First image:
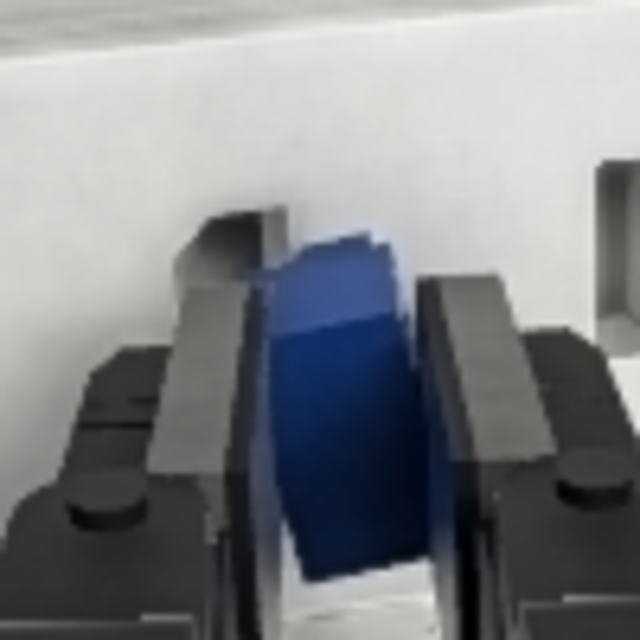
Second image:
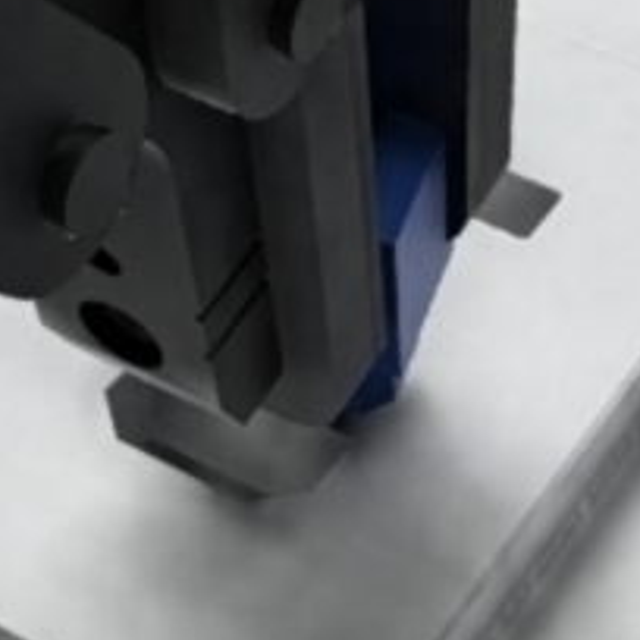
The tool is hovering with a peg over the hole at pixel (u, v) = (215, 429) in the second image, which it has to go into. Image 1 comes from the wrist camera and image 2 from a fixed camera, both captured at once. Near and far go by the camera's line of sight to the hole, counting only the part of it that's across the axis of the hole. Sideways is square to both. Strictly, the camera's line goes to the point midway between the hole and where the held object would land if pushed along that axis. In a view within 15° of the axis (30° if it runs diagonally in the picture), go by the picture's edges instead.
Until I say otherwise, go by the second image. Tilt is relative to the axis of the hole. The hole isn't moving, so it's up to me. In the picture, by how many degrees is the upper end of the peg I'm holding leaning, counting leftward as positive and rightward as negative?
7°
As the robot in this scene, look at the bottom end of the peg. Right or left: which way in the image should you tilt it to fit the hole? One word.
left
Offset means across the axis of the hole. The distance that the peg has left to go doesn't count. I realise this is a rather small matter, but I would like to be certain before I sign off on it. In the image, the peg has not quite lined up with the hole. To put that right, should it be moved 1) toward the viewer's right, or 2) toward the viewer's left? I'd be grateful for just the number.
2
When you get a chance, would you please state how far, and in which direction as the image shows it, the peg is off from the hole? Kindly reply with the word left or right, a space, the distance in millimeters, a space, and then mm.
right 6.3 mm
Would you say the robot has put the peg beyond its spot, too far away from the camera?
Yes
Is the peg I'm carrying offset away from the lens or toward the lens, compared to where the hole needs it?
It's offset away from the lens.
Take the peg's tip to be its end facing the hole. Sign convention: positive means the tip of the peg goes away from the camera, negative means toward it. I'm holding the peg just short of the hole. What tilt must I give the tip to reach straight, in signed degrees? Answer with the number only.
-12
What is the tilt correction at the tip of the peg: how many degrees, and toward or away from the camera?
12° toward the camera
